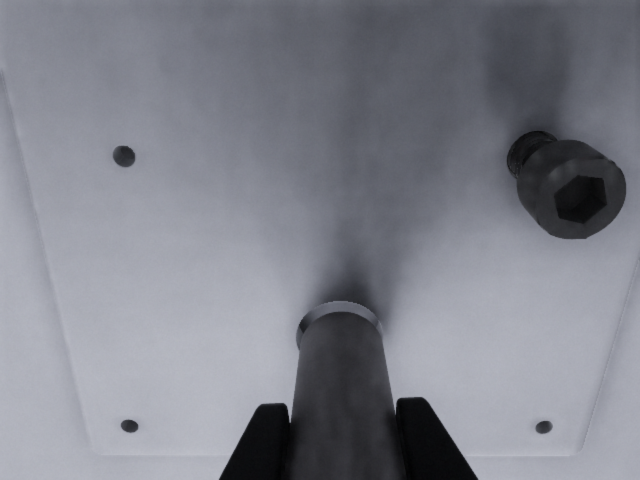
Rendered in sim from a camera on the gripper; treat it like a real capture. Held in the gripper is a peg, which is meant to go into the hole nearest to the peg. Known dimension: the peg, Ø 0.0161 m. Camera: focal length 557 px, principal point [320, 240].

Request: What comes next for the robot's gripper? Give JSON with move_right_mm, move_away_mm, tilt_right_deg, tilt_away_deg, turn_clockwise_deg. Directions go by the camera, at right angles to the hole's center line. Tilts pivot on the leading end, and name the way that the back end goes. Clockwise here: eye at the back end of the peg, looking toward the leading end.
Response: {"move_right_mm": -0.2, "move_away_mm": -0.1, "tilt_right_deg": 1, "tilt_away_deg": 10, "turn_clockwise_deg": 0}
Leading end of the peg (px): [341, 348]
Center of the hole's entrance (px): [339, 338]
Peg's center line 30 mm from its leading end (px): [344, 447]
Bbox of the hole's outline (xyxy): [297, 301, 382, 372]
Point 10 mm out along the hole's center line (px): [341, 370]
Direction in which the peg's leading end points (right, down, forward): [0.03, -0.28, 0.96]
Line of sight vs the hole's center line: 36 degrees
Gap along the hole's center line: 0.33 cm
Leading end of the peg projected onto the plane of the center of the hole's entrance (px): [340, 338]
